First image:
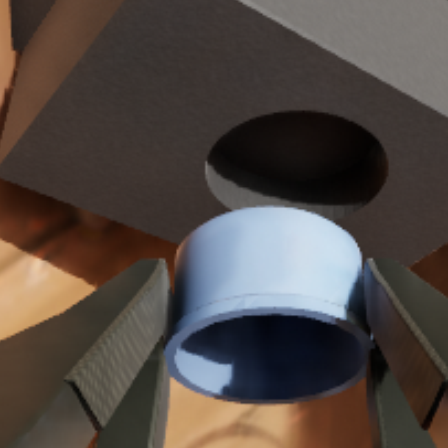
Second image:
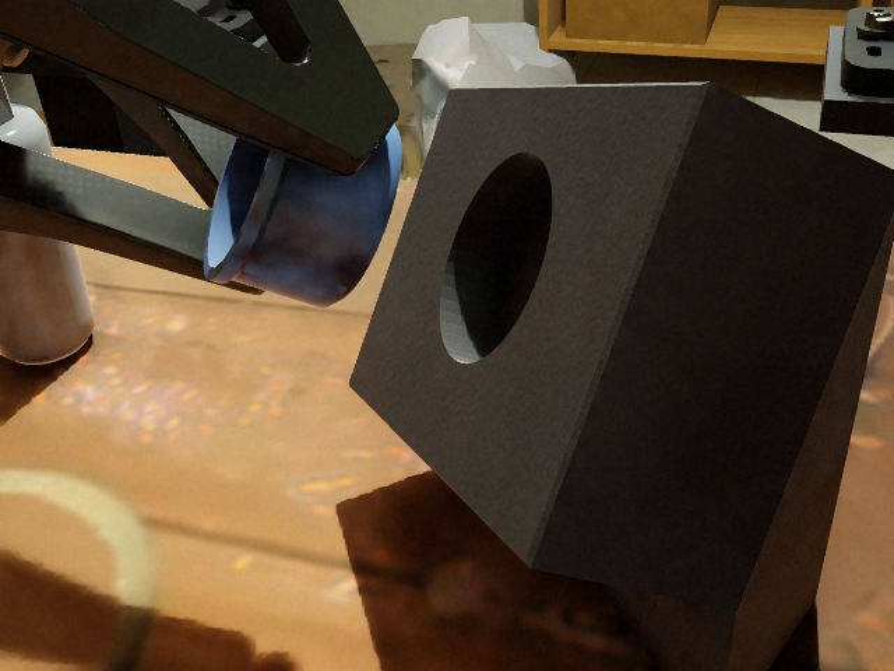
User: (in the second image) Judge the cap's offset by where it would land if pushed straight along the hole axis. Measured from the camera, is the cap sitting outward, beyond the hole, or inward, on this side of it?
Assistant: Outward
